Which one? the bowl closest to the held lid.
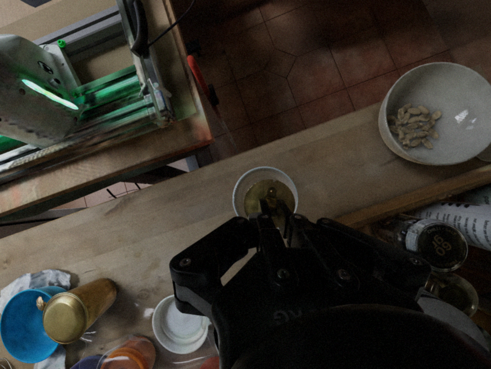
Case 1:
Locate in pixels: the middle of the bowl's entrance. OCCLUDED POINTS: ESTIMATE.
[265, 199]
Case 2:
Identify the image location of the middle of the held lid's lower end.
[269, 204]
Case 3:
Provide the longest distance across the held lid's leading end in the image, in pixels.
51
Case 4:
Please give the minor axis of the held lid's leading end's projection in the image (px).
49
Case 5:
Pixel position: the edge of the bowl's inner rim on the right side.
[297, 199]
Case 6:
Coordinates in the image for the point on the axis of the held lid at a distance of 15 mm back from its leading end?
[269, 208]
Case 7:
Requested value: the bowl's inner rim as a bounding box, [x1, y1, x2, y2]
[234, 168, 296, 230]
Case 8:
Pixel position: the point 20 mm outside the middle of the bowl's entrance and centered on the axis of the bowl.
[265, 199]
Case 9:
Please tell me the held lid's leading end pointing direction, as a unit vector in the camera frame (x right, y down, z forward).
[0.08, -0.15, 0.99]
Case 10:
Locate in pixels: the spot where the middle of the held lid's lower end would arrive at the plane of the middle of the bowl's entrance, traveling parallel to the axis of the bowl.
[268, 203]
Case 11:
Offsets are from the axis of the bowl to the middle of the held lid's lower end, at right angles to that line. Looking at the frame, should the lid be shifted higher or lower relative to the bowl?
Higher
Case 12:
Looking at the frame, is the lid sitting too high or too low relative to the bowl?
Too low
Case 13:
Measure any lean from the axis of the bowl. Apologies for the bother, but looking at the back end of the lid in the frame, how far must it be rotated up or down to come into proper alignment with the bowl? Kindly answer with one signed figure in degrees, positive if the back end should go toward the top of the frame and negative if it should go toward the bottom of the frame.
+12°
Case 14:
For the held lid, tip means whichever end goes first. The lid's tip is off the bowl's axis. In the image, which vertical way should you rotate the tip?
Down
